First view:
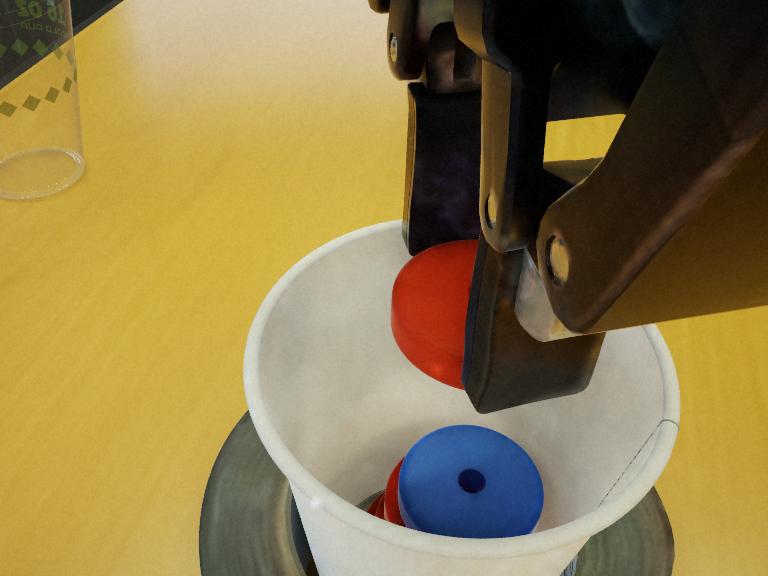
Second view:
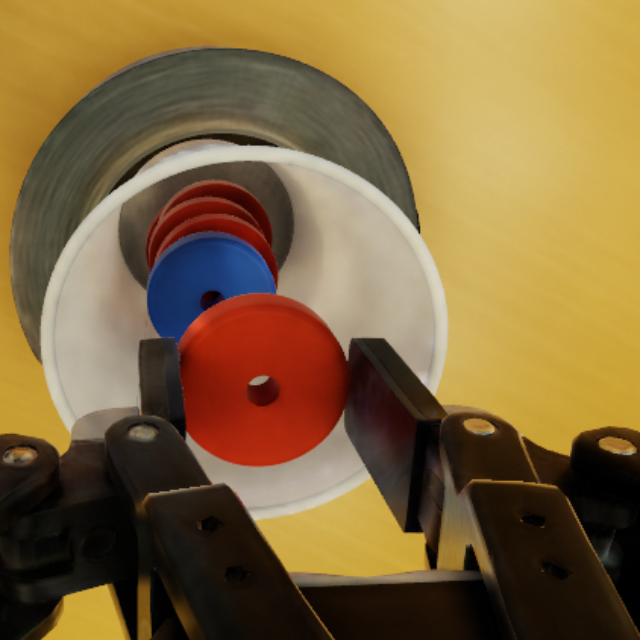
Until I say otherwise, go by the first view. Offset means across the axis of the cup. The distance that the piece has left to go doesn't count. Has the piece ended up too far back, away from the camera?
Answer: Yes
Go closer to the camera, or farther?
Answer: Closer.
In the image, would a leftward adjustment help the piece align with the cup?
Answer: Yes
